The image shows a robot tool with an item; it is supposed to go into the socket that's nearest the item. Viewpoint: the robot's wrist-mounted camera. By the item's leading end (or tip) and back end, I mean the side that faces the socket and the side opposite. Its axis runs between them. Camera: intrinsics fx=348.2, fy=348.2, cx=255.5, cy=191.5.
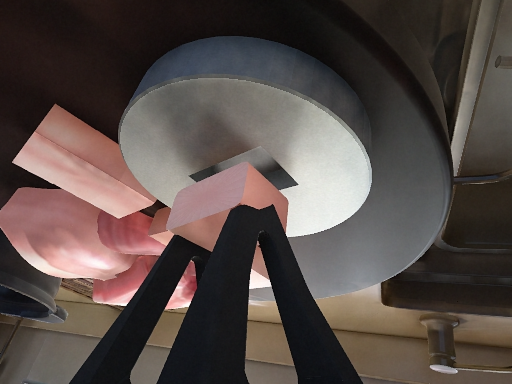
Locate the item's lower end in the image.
(231, 192)
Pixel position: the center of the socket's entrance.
(241, 179)
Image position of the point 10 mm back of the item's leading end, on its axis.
(226, 214)
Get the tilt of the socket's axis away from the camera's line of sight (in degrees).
55.2
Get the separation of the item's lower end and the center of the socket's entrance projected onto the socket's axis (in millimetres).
7.5
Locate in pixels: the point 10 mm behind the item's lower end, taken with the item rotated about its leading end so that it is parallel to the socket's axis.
(225, 214)
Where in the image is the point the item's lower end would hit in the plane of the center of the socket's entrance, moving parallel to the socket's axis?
(235, 177)
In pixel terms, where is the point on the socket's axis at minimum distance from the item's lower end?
(237, 194)
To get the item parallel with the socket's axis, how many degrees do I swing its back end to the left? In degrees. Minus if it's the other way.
2.4
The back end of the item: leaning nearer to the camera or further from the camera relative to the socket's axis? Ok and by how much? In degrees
2.1° nearer
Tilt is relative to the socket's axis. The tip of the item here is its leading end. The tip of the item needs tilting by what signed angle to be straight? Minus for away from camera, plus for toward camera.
+2.1°
